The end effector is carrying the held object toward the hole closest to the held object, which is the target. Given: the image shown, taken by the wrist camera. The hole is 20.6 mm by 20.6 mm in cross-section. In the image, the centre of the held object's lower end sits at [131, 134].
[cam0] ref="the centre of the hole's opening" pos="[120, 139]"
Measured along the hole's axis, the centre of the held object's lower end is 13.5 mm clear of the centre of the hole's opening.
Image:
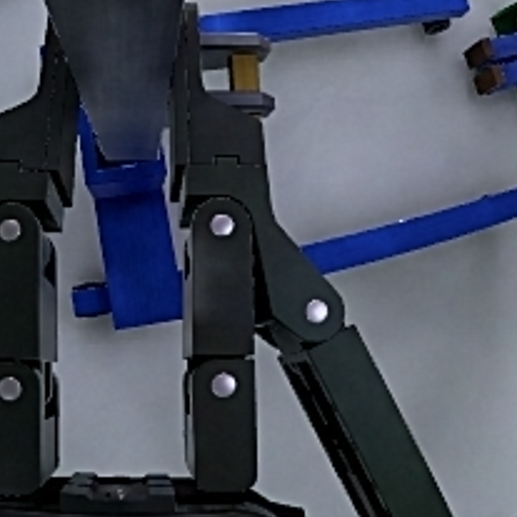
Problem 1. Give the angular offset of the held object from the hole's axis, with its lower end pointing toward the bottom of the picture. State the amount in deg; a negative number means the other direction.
-1
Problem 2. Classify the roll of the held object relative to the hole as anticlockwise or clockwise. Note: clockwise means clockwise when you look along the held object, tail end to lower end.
clockwise
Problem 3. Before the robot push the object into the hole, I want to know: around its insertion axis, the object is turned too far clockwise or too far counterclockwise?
Too far clockwise
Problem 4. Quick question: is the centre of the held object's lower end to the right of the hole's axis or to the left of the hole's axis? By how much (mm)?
4.7 mm right
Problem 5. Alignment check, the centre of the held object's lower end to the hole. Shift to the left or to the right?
left
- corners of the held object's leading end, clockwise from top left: [105, 108], [158, 108], [159, 161], [104, 161]
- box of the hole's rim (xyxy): [89, 110, 151, 170]
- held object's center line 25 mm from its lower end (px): [130, 117]
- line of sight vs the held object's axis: 13 degrees
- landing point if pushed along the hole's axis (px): [132, 142]
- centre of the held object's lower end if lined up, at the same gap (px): [118, 131]
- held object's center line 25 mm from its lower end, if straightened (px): [130, 115]
